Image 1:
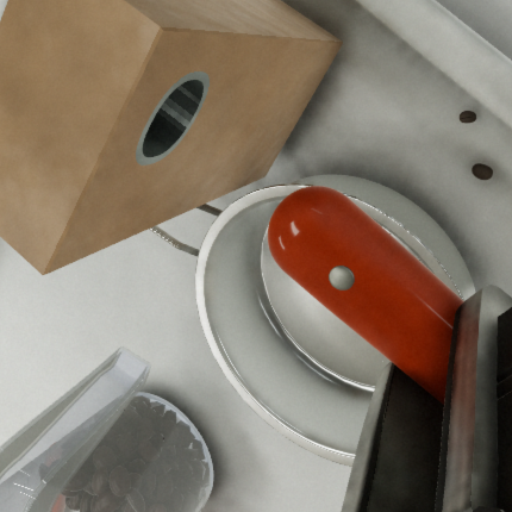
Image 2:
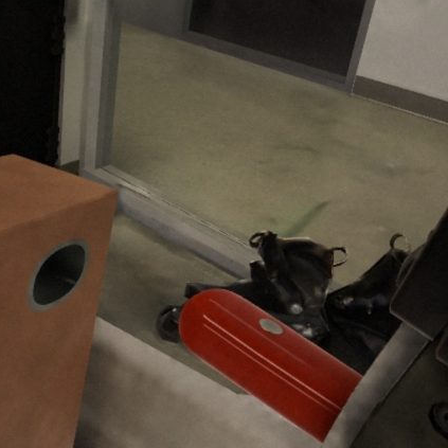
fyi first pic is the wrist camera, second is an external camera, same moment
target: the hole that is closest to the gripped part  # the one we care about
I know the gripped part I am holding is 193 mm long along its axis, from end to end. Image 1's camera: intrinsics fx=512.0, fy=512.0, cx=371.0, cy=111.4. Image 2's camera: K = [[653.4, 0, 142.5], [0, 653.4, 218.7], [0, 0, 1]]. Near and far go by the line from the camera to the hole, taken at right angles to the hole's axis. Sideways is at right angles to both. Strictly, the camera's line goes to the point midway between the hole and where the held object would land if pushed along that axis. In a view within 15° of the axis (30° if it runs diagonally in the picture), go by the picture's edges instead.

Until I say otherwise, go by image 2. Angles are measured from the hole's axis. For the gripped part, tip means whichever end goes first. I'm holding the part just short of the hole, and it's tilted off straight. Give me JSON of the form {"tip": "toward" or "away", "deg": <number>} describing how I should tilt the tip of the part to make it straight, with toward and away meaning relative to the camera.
{"tip": "toward", "deg": 3}
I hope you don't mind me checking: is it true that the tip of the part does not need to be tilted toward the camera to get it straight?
No
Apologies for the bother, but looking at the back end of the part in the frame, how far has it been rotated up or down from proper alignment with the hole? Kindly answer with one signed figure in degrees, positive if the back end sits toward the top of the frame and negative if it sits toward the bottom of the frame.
-11°
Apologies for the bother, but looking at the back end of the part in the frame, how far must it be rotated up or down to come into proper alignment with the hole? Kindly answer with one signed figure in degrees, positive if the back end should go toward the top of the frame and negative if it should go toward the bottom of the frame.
+11°
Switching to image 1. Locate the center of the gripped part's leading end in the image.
(280, 203)
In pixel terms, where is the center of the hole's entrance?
(173, 119)
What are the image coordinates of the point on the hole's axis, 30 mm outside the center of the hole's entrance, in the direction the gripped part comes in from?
(288, 207)
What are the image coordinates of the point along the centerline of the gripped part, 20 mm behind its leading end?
(362, 274)
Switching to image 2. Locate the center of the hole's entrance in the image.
(60, 274)
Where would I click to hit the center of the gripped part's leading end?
(188, 304)
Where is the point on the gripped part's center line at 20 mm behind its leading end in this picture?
(273, 362)
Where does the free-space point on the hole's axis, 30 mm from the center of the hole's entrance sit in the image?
(184, 326)
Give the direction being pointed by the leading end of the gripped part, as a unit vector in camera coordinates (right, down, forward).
[-0.75, -0.47, 0.46]
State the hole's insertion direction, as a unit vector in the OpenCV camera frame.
[-0.87, -0.31, 0.39]
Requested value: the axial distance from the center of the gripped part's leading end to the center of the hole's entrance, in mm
29.3
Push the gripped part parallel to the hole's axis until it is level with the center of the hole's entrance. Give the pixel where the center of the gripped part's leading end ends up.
(67, 255)
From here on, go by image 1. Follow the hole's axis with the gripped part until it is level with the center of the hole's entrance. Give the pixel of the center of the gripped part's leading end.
(164, 113)
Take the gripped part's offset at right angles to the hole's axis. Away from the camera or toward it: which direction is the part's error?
Toward the camera.
